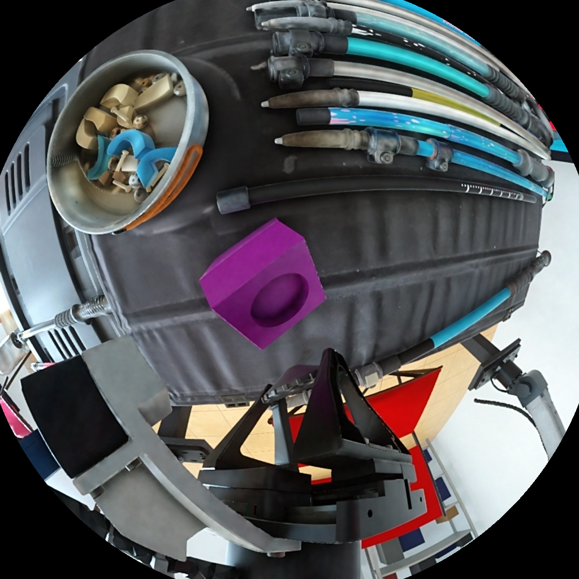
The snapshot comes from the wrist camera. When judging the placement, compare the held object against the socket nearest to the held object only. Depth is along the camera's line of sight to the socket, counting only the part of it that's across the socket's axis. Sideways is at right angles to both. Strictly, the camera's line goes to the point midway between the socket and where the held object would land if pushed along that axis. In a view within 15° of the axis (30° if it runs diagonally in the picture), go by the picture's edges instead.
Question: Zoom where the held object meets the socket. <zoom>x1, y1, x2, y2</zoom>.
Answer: <zoom>190, 230, 380, 420</zoom>
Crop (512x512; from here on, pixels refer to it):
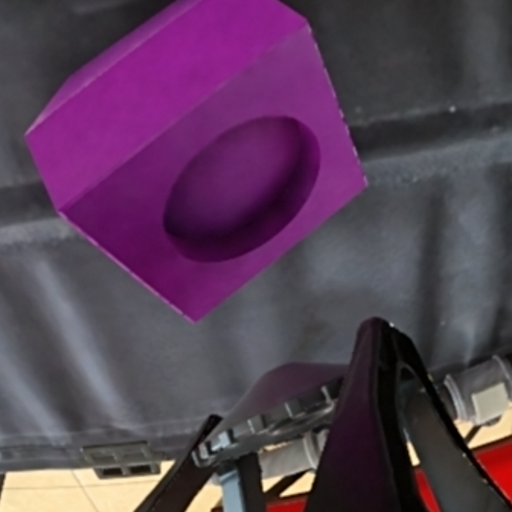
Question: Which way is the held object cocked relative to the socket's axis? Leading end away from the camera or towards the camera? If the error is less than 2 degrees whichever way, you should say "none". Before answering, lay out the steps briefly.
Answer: Leading end at (278, 371)
10 mm back along its center line: (295, 407)
If it were straight, that would be at (301, 401)
The difference has a component of 2.4 px away from the camera
At about 1.37 px/mm, that's 2.4 / 1.37 = 1.8 mm
Its tail end leans asin(1.8 / 10) = 10° that way, so its leading end points towards the camera
Final answer: Towards
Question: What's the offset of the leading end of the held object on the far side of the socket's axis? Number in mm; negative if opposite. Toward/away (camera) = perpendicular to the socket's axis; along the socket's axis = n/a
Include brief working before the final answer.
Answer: Leading end at (278, 371), socket at (246, 194)
Gap along the axis ≈ 30.5 mm
Pushed straight in, it lands at (217, 287)
Its miss has a component of 56.3 px away from the camera
Scale that way ≈ 2.27 px/mm
Offset = 56.3 / 2.27 = 24.8 mm
Final answer: 24.8
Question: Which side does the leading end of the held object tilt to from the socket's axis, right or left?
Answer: Right
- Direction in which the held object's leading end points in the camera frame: [-0.39, -0.77, 0.51]
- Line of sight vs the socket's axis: 52 degrees
